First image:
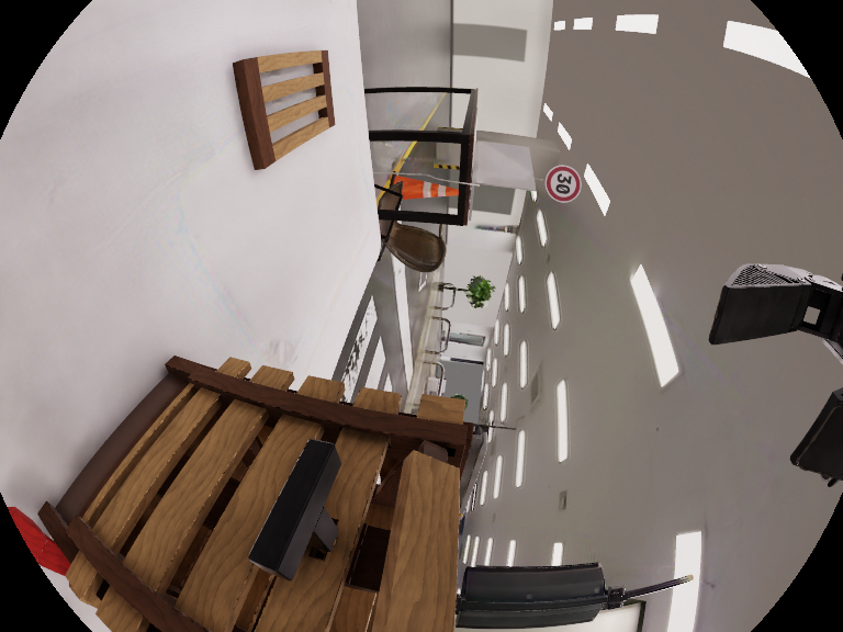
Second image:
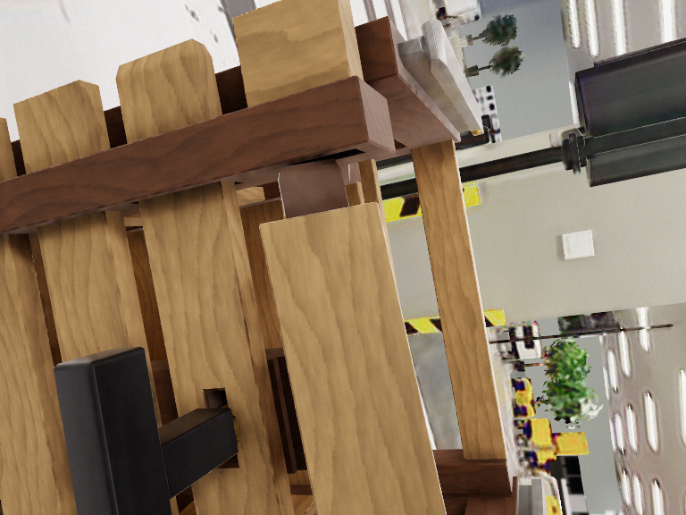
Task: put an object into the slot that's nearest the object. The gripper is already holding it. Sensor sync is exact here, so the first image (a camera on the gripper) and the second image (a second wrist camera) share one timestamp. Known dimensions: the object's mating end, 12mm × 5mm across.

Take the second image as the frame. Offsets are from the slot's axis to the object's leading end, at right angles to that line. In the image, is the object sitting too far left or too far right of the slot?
Left
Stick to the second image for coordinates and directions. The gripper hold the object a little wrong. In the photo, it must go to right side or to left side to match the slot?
Right side
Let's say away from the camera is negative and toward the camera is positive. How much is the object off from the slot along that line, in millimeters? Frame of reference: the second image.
+3.4 mm
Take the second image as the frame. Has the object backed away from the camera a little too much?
No
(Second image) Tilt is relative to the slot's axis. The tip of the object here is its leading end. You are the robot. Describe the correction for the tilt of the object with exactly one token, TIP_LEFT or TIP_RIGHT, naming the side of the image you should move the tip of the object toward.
TIP_RIGHT
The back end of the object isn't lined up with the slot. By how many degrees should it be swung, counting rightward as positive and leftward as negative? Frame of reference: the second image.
-2°
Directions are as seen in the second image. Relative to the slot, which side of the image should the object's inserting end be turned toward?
Right
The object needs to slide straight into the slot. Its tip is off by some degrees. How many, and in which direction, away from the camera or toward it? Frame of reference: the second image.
6 degrees, away from the camera.
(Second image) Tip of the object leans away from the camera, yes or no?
Yes
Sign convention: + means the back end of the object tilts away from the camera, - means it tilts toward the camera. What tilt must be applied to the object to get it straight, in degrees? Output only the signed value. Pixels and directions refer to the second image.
+6
